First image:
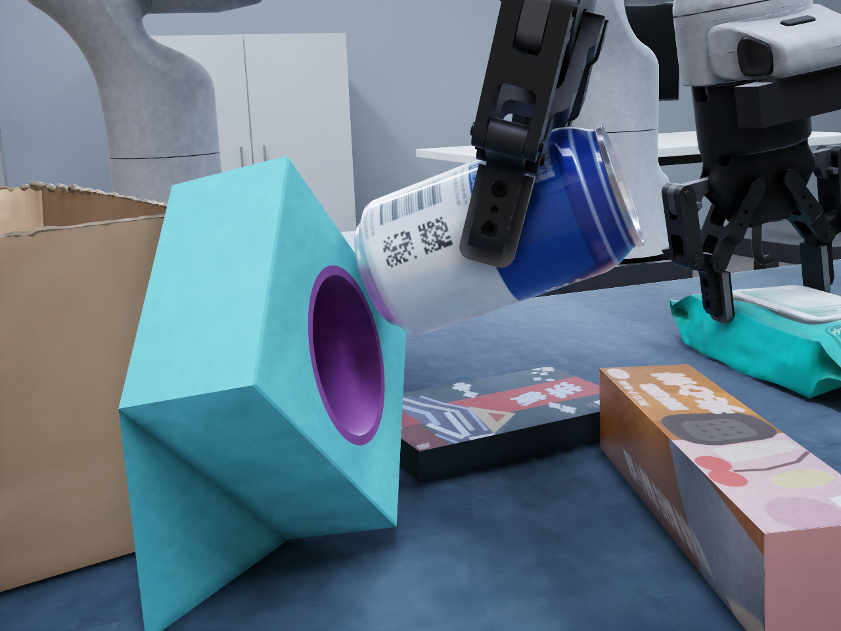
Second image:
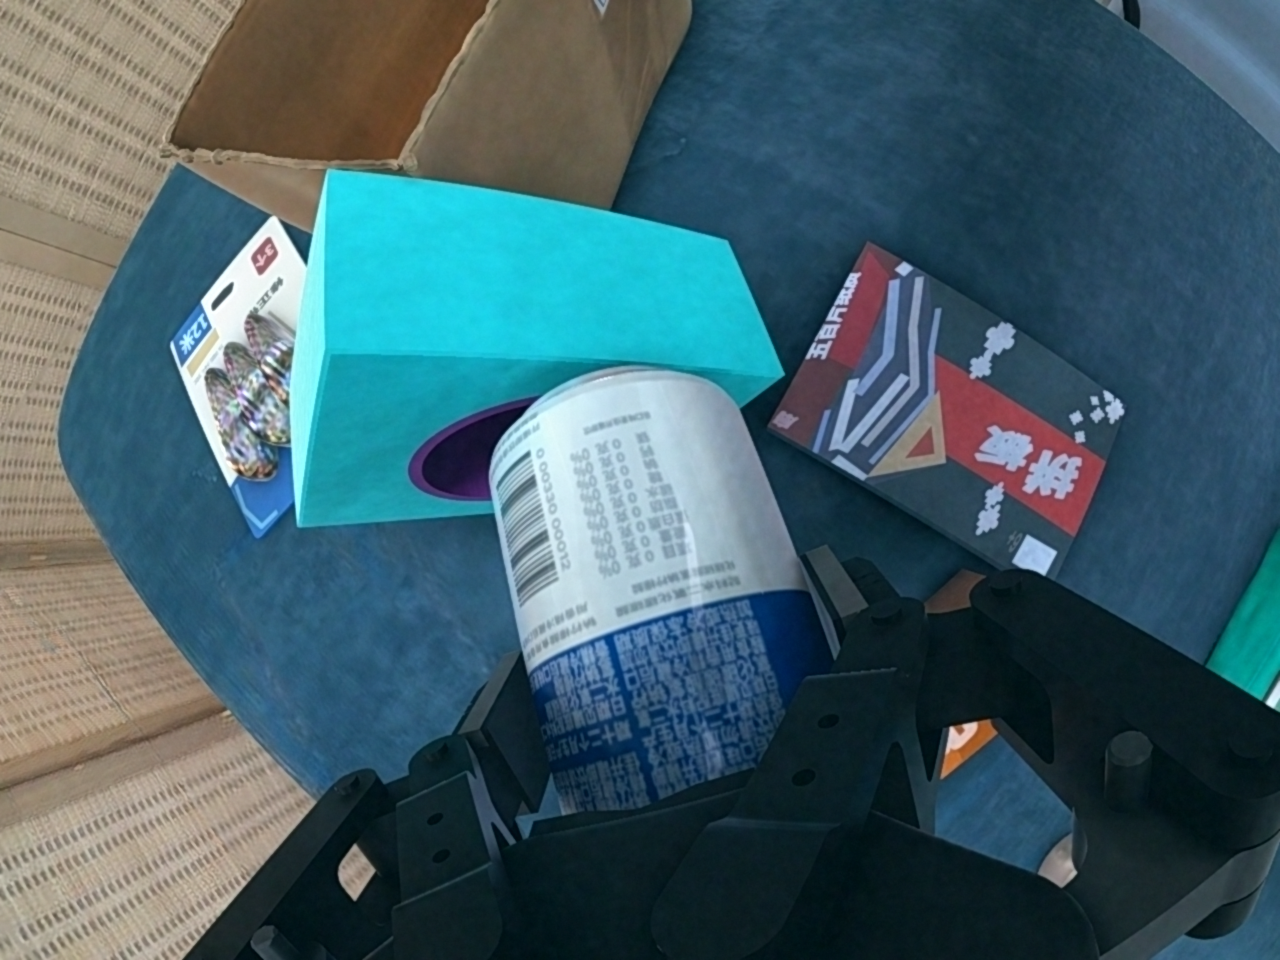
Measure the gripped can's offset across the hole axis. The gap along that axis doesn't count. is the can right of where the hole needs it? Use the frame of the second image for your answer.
yes

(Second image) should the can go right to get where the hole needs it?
no

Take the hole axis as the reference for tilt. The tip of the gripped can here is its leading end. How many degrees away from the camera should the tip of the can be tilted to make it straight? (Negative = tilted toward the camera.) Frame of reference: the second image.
-8.1°

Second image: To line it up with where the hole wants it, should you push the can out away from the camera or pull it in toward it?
Push out

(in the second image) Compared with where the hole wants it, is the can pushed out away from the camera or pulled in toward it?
Pulled in

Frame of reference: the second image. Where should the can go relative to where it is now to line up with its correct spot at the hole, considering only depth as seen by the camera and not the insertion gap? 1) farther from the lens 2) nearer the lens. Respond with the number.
1
